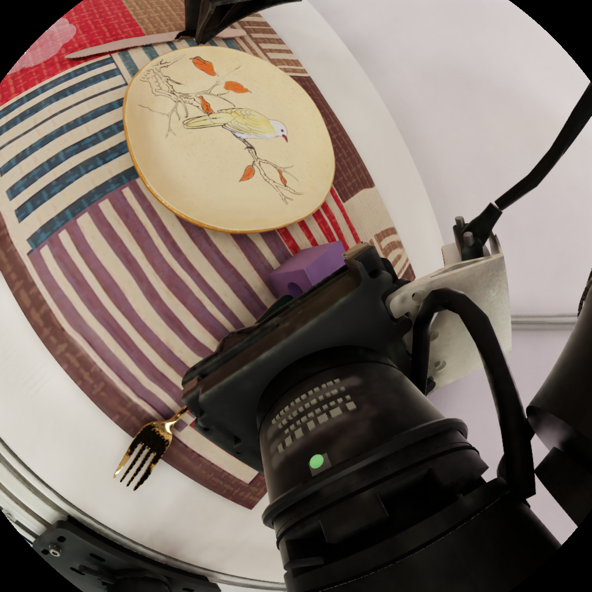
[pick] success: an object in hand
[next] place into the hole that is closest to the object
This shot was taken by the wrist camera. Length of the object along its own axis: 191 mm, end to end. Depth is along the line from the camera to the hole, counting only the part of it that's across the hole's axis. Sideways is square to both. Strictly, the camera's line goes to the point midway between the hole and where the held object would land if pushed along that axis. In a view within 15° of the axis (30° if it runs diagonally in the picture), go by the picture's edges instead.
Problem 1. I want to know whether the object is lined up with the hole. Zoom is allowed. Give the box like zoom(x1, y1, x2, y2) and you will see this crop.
zoom(260, 230, 360, 330)
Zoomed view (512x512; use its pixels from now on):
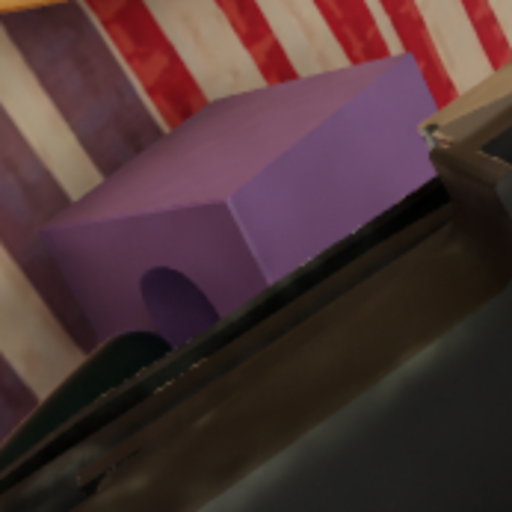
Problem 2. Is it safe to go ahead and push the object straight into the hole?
No. Swing the object's rear end 5° up in the image and 3° towards the camera, pivoting on its leading end. Shift the object 6.7 mm towards the camera. Then push it straight in.
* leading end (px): [166, 346]
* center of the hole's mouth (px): [189, 325]
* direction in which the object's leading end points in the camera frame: [0.61, -0.64, 0.46]
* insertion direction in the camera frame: [0.65, -0.56, 0.52]
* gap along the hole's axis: 1.6 mm
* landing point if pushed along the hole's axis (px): [173, 340]
